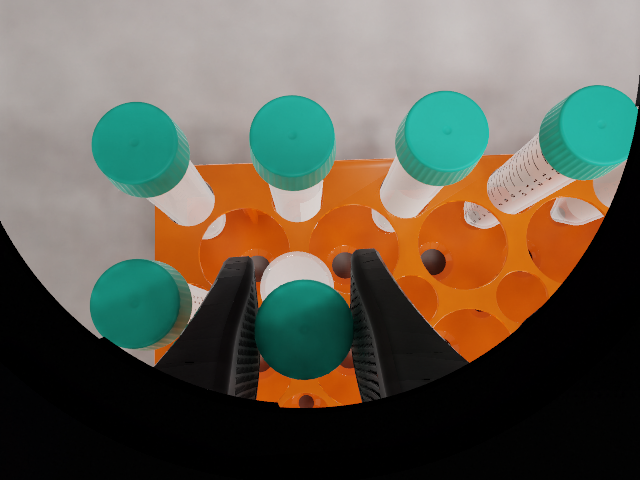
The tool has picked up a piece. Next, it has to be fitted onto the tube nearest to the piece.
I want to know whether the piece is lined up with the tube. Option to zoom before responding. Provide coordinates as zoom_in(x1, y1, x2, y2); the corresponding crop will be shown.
zoom_in(180, 180, 460, 460)
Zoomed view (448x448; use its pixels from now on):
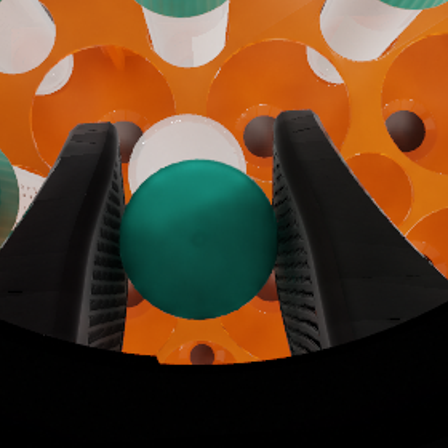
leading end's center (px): [199, 238]
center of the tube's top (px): [187, 172]
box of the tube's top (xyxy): [127, 115, 245, 232]
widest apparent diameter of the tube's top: 119 px
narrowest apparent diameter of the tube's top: 117 px
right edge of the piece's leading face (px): [278, 238]
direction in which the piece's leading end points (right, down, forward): [-0.01, 0.14, 0.99]
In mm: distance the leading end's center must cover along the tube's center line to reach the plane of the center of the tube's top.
Unclear from nearly end-on: roughly 0 to 12 mm. A side view would settle it.
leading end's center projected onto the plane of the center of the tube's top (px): [200, 238]
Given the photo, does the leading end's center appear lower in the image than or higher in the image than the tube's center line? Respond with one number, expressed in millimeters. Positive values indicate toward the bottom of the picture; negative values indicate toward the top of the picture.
+9
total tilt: 1 degree
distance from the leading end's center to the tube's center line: 9 mm
